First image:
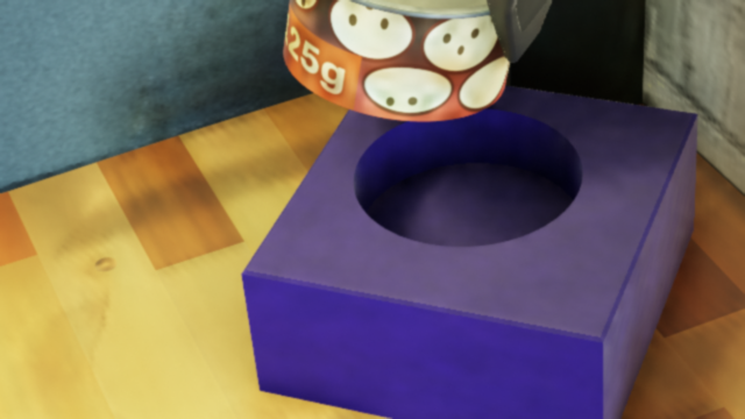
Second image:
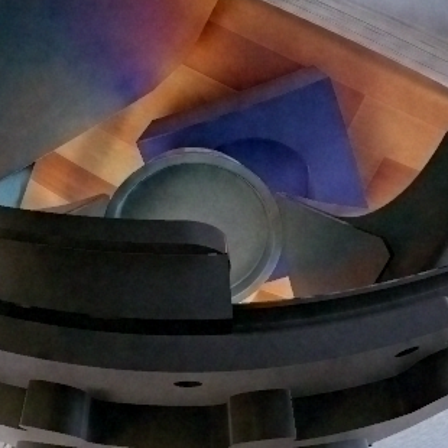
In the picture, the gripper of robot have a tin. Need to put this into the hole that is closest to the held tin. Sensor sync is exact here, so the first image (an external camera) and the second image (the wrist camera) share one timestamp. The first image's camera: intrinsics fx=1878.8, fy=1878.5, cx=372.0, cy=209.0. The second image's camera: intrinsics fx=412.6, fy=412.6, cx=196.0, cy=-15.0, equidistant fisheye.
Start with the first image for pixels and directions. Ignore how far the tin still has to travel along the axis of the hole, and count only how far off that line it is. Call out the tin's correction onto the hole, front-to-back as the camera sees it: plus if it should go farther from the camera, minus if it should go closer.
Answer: -19.2 mm
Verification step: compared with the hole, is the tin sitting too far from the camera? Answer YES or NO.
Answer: YES
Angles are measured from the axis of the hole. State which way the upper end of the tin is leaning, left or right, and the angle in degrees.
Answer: Right, 13 degrees
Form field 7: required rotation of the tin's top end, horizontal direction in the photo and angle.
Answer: Left, 13°
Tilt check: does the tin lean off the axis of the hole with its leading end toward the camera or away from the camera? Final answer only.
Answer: Toward
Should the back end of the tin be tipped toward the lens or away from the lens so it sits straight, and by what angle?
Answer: Toward the lens, 6°
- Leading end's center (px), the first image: [394, 65]
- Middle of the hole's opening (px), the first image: [467, 174]
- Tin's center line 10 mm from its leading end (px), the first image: [400, 33]
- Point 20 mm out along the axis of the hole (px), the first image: [464, 115]
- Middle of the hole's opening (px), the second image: [251, 196]
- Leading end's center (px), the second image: [192, 215]
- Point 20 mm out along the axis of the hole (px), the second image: [252, 215]
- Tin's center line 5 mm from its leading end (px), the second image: [192, 218]
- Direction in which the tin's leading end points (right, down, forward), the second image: [-0.01, 0.27, 0.96]
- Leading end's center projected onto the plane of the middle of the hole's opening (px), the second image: [197, 191]
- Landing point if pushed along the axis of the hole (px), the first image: [400, 138]
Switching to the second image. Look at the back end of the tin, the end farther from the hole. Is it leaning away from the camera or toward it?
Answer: Toward it
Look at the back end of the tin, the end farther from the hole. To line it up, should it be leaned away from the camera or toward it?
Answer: Away
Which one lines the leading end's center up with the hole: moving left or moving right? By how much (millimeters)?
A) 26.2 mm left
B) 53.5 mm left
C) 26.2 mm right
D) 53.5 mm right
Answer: C
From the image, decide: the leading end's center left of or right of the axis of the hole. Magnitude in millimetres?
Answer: Left, 26.2 mm
